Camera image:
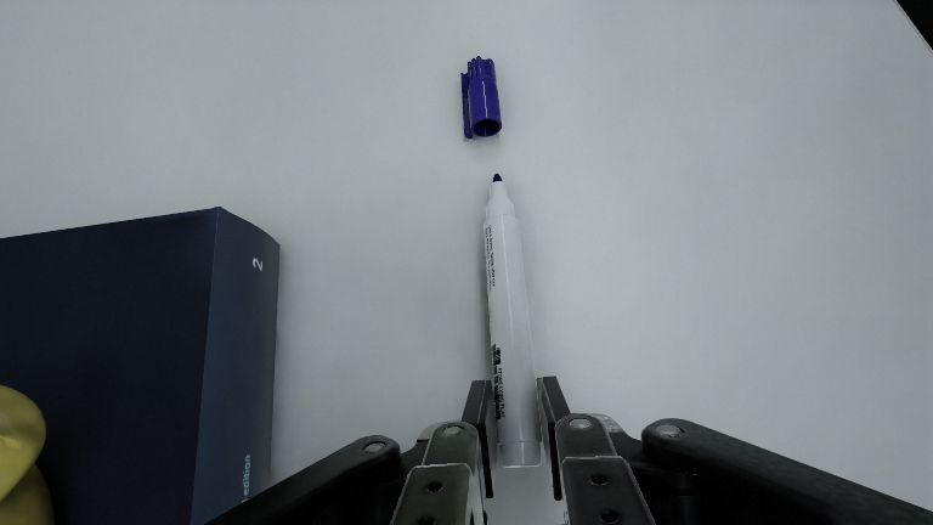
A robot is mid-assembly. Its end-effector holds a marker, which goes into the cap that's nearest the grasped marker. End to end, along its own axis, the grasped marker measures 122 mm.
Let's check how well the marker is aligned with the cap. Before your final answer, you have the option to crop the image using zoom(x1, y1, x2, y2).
zoom(440, 70, 610, 240)
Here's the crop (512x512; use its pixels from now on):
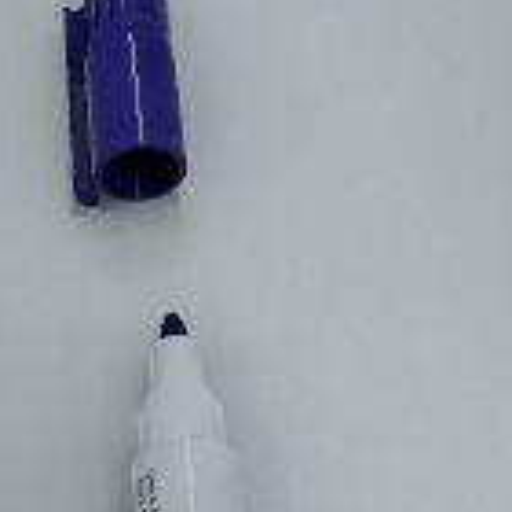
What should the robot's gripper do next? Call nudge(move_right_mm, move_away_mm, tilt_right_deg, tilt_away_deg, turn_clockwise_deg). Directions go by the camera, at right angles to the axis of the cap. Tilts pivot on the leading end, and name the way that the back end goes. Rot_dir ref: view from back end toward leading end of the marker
nudge(-2.7, 3.3, 1, 12, 0)
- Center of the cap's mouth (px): (140, 174)
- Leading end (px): (171, 313)
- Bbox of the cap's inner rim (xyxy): [101, 148, 180, 198]
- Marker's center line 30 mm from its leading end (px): (185, 475)
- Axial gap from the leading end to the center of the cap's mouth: 28 mm
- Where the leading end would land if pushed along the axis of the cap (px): (156, 159)
